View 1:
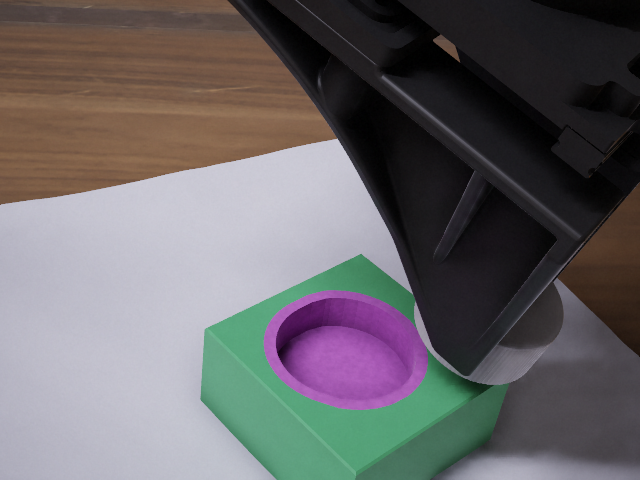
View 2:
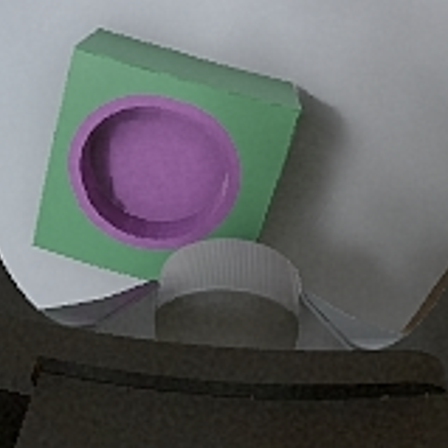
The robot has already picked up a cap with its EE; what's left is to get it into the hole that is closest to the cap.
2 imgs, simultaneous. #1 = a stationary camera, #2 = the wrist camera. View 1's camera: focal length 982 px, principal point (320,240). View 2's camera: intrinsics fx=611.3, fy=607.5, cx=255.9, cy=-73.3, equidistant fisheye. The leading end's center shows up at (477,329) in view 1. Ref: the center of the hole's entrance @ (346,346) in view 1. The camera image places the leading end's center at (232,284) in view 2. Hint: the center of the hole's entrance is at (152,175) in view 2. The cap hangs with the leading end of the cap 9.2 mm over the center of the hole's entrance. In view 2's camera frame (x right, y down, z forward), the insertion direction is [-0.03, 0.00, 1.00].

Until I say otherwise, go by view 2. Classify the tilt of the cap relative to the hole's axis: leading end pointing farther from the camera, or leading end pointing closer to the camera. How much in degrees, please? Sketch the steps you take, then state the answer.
If it were straight, the cap would be seen about 34° from end-on
It's seen about 49° from end-on
Its tail end leans 49 - 34 = 15° farther from the camera, so its leading end points closer to the camera
=> 15 degrees closer

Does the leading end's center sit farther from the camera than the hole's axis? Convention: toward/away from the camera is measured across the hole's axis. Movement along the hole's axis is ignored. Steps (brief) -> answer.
View 2: leading end at (232,284), hole at (152,175)
View 1: leading end at (477,329), hole at (346,346)
Let g be the gap along the axis, d the offset away from view 2's camera, and s the offset to the right in view 2
s ≈ 25.2 mm
In view 2 it looks 22.5 mm out along the axis: 0.42 g + 0.89 d - 0.16 s = 22.5
In view 1 it looks 11.6 mm out along the axis: 0.72 g - 0.38 d + 0.58 s = 11.6
Solving: g = 9.2 mm, d = 25.4 mm
=> Yes

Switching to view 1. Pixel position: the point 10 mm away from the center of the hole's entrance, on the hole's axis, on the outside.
(351,320)

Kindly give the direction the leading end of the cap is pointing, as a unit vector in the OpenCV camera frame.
[-0.31, 0.62, 0.72]

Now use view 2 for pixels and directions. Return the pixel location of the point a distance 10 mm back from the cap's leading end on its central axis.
(231,312)

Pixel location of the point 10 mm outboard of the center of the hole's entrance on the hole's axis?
(147,190)

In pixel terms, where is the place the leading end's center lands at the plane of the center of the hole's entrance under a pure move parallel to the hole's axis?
(233,267)

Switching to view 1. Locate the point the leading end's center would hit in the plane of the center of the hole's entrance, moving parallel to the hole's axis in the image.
(470,352)
